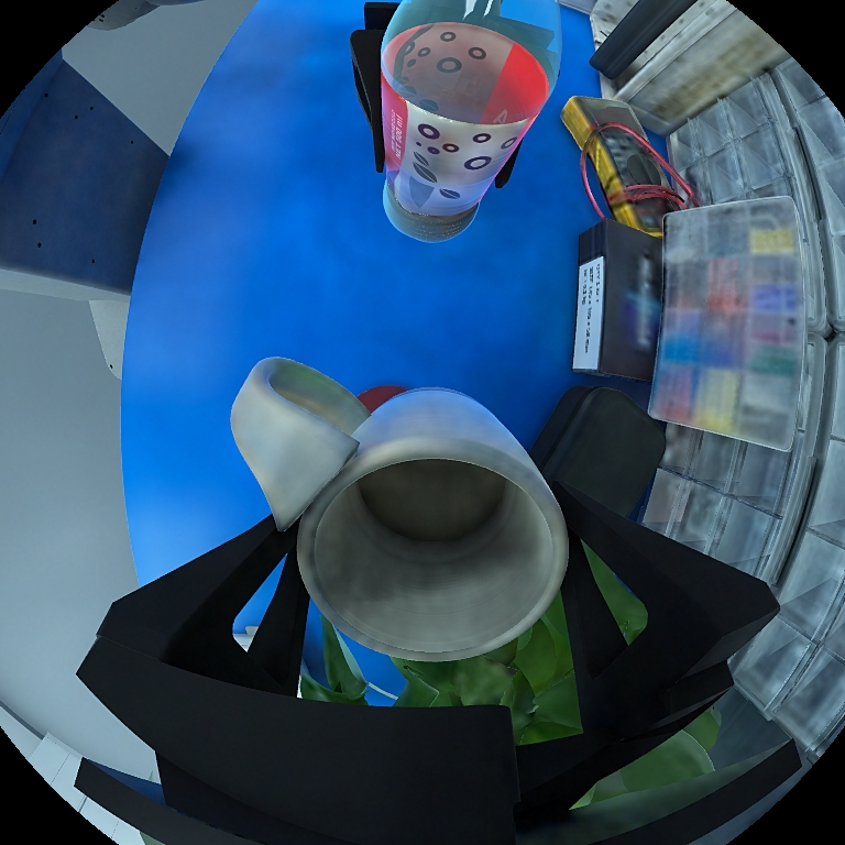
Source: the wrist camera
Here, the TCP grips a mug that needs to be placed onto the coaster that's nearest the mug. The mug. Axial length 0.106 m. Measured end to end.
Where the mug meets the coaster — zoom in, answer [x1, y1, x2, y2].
[260, 260, 580, 580]
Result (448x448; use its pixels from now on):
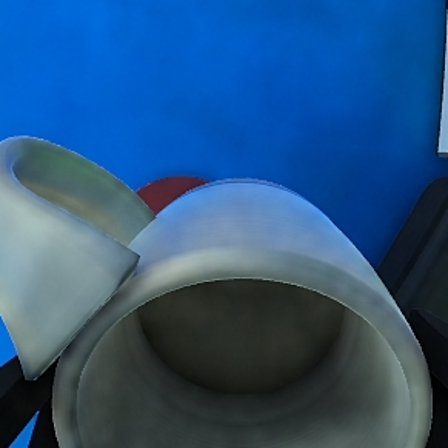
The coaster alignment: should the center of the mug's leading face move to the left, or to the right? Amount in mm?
21 mm left
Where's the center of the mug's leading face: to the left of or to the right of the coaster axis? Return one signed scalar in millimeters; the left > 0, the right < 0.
-21
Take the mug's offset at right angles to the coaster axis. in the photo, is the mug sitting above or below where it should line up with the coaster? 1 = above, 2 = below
1
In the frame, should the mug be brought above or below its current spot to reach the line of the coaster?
Below
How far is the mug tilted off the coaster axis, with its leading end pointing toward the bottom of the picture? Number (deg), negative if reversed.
-1
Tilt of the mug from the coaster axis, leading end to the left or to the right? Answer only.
right
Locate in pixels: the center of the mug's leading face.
[240, 285]
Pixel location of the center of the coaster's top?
[181, 248]
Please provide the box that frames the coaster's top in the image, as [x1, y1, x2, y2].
[110, 176, 252, 316]
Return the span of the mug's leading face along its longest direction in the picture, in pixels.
212
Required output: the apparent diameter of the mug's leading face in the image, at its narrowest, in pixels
202
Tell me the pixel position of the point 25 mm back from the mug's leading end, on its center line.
[242, 307]
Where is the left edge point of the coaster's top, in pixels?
[108, 249]
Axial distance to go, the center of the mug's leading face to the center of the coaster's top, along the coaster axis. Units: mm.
Hard to tell when looking along the axis: roughly 117 to 148 mm. A look from the side would settle it.
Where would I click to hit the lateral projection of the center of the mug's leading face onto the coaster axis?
[184, 312]
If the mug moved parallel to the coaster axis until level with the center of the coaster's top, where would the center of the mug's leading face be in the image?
[215, 231]
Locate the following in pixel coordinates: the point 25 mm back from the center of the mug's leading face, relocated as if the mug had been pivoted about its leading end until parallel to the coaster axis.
[250, 306]
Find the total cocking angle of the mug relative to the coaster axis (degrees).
6
